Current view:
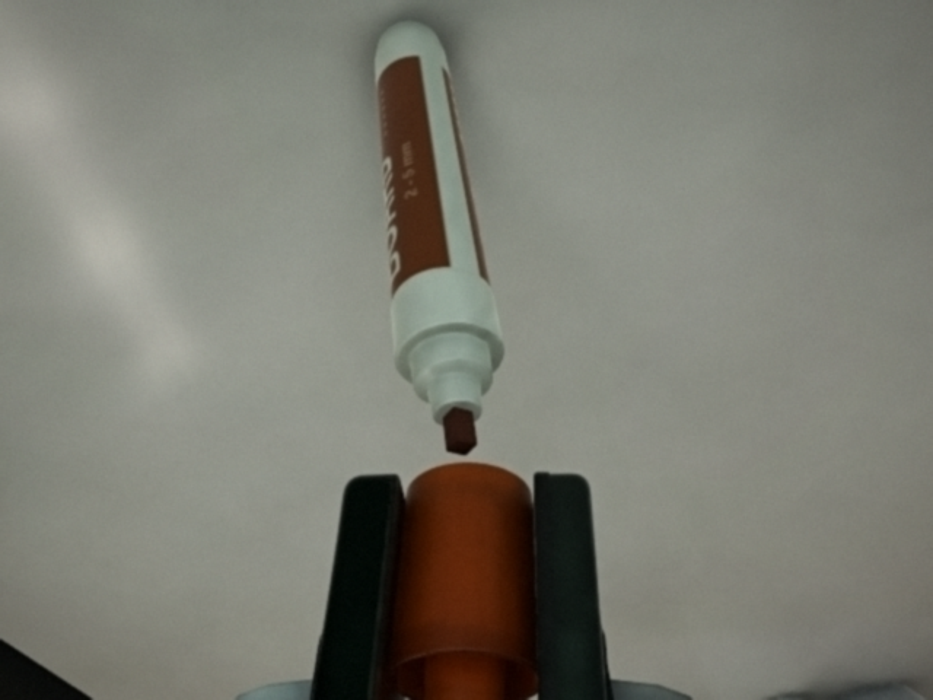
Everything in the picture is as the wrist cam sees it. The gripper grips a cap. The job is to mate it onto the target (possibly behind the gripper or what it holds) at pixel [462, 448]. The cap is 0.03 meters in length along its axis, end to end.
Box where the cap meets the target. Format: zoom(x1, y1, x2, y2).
zoom(320, 390, 630, 700)
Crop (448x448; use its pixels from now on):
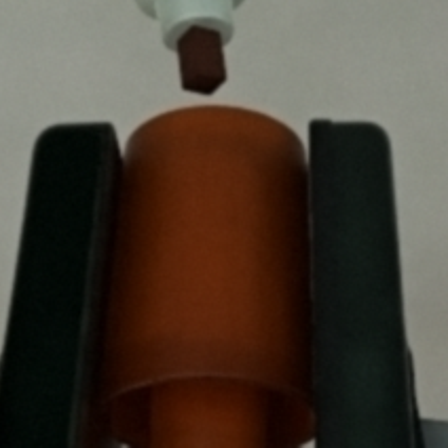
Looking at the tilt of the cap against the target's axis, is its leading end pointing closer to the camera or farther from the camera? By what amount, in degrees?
4° farther
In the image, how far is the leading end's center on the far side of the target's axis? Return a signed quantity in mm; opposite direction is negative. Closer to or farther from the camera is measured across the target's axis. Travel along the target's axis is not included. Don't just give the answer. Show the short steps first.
Leading end at (215, 155), target at (204, 85)
Gap along the axis ≈ 7.0 mm
Pushed straight on, it lands at (207, 95)
Its miss has a component of 10.0 px farther from the camera
Scale that way ≈ 5.09 px/mm
Offset = 10.0 / 5.09 = 2.0 mm
Answer: +2.0
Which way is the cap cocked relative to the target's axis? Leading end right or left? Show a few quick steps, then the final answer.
Leading end at (215, 155)
20 mm back along its center line: (210, 354)
If it were straight, that would be at (242, 358)
The difference has a component of 30.7 px left
At about 11.48 px/mm, that's 30.7 / 11.48 = 2.7 mm
Its back end leans asin(2.7 / 20) = 8° that way, so its leading end points right
Answer: Right
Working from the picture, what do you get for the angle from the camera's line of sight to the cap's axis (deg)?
58
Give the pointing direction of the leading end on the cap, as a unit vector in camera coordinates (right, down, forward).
[0.02, -0.73, 0.68]
